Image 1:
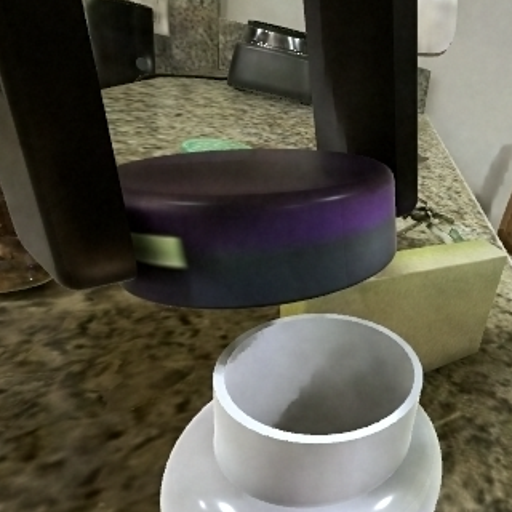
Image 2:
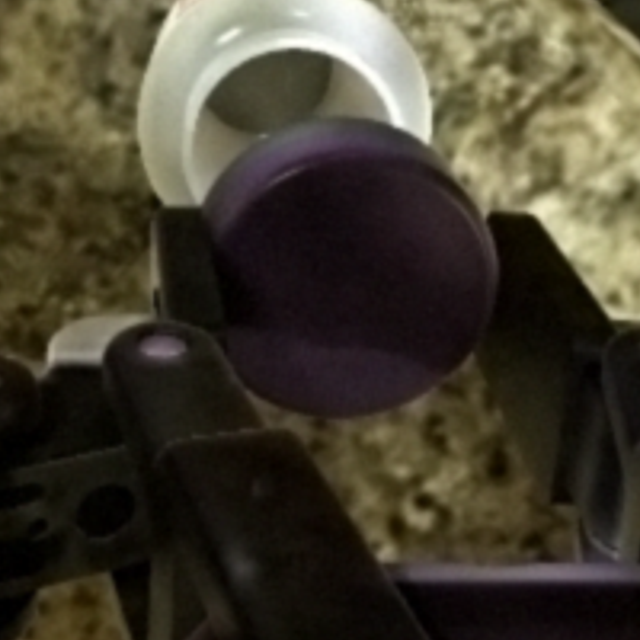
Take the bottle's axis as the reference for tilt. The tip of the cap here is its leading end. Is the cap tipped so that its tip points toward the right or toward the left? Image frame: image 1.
Its tip points toward the right.
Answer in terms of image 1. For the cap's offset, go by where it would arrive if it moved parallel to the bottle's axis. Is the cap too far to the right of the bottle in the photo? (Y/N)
N
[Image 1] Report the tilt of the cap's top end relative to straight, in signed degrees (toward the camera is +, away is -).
-6°
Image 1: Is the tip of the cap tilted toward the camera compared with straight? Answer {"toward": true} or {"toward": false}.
{"toward": true}
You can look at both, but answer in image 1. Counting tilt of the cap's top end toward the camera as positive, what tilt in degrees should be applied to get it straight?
6°
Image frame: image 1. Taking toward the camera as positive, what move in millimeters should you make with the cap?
6 mm
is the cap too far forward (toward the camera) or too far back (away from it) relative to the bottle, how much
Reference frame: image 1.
too far back, 6 mm
